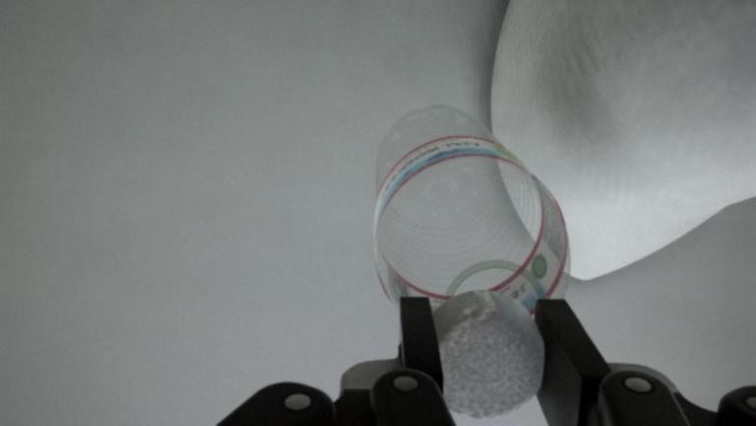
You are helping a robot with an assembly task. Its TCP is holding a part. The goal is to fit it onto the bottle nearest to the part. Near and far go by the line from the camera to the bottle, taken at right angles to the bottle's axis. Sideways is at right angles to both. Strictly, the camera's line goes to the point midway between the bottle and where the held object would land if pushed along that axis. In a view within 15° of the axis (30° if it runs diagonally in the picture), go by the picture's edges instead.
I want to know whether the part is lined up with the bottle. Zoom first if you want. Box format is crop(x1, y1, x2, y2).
crop(380, 206, 600, 426)
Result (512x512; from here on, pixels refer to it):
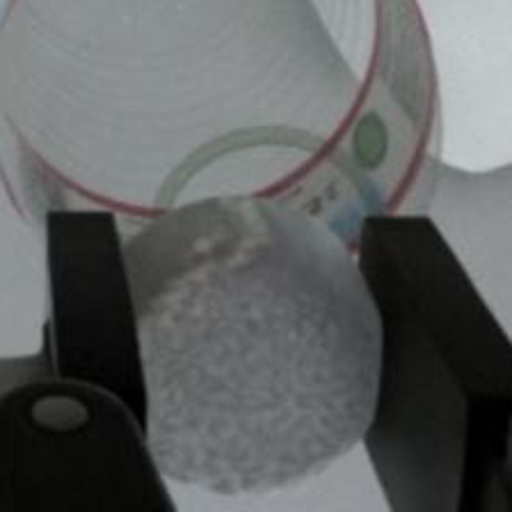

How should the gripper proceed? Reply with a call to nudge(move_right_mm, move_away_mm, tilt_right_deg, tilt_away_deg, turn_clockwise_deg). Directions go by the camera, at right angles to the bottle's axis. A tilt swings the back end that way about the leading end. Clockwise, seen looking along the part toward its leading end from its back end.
nudge(6.6, 2.9, -1, 1, 0)

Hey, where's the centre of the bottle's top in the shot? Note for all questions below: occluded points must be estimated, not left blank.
(282, 281)

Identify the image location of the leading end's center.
(230, 322)

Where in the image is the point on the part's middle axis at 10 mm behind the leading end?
(246, 369)

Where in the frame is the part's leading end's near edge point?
(186, 201)

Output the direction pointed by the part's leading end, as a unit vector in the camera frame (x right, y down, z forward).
[-0.01, -0.27, 0.96]

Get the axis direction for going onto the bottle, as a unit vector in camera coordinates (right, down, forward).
[-0.01, -0.28, 0.96]

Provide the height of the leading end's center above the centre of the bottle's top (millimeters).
10.3 mm

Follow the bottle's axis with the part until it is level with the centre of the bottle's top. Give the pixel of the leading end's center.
(216, 278)
